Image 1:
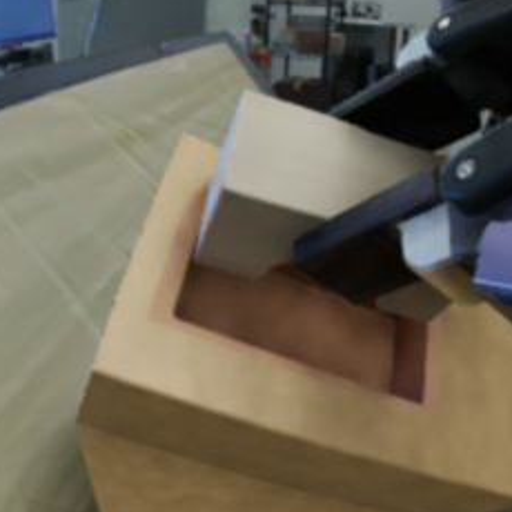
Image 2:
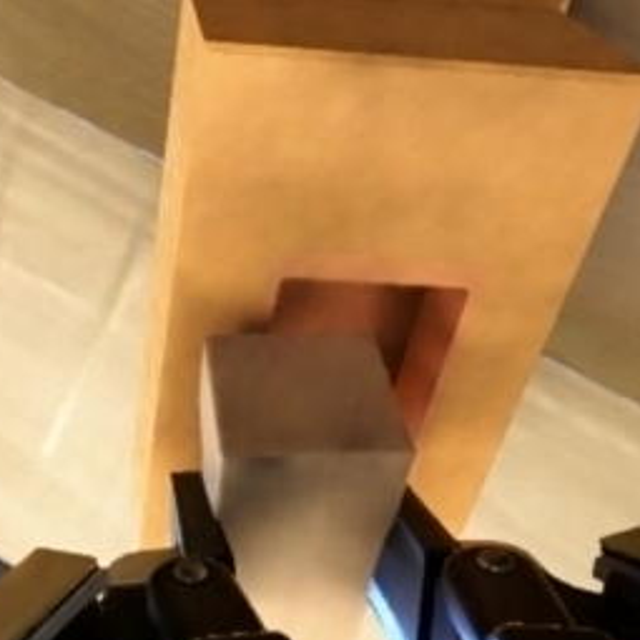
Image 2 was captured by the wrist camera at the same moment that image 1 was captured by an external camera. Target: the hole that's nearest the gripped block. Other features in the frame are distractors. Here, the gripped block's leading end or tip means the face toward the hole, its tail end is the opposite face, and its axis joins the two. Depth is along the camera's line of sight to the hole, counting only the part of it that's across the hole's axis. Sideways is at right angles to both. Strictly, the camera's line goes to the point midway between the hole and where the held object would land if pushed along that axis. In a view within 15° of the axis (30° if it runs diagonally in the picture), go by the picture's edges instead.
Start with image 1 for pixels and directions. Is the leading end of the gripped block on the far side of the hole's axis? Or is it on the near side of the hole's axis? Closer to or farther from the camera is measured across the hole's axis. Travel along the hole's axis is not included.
far side
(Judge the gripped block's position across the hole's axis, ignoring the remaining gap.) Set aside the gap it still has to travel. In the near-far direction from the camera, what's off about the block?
It's too far from the camera.
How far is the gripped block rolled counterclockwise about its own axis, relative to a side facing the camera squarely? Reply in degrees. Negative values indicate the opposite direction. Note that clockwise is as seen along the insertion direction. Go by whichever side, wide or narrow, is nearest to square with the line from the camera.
24
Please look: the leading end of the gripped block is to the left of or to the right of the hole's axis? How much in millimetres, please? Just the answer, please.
left, 8.9 mm
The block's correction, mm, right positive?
8.9 mm
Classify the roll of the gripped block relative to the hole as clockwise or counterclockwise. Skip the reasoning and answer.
counterclockwise
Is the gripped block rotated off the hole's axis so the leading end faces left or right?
right
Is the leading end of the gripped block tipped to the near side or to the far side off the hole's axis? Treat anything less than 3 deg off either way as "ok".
far side
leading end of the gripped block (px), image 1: [322, 245]
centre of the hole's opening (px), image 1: [316, 303]
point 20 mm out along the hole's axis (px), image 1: [356, 264]
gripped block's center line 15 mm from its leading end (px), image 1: [345, 212]
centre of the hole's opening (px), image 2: [334, 427]
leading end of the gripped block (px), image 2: [269, 453]
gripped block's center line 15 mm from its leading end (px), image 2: [281, 513]
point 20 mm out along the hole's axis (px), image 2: [357, 497]
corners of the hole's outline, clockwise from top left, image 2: [280, 276], [471, 288], [377, 546], [224, 539]
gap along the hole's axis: 5.3 mm
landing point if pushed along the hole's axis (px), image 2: [265, 436]
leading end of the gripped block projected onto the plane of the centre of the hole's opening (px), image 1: [312, 256]
